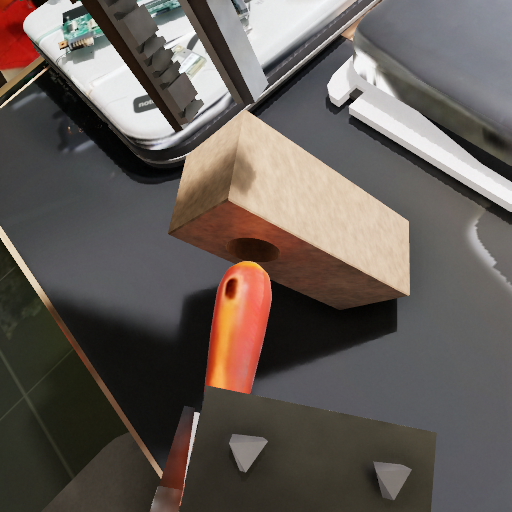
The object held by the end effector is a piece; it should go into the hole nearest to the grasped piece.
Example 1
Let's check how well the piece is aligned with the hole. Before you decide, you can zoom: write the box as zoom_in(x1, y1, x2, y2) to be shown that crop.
zoom_in(130, 170, 350, 390)
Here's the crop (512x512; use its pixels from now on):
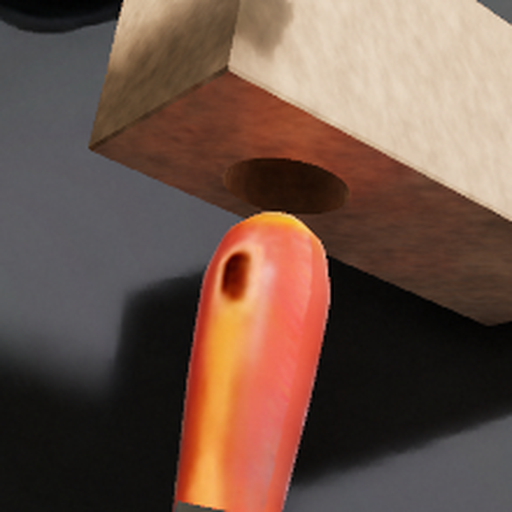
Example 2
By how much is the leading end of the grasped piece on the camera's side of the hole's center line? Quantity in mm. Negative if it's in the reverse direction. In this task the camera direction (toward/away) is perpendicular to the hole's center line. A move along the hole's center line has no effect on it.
4.2
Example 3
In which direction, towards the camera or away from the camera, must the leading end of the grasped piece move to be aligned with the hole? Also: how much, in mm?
4.2 mm away
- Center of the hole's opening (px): (286, 187)
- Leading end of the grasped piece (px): (278, 221)
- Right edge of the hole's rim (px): (349, 197)
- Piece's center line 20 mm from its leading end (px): (258, 335)
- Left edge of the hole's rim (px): (222, 178)
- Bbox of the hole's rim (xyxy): [222, 157, 349, 214]
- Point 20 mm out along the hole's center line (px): (269, 295)
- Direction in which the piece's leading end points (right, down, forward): [0.16, -0.90, 0.41]
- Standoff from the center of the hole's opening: 8.3 mm
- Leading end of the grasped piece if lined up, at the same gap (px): (279, 231)
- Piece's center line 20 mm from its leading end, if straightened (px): (261, 335)
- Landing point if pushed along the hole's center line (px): (285, 176)
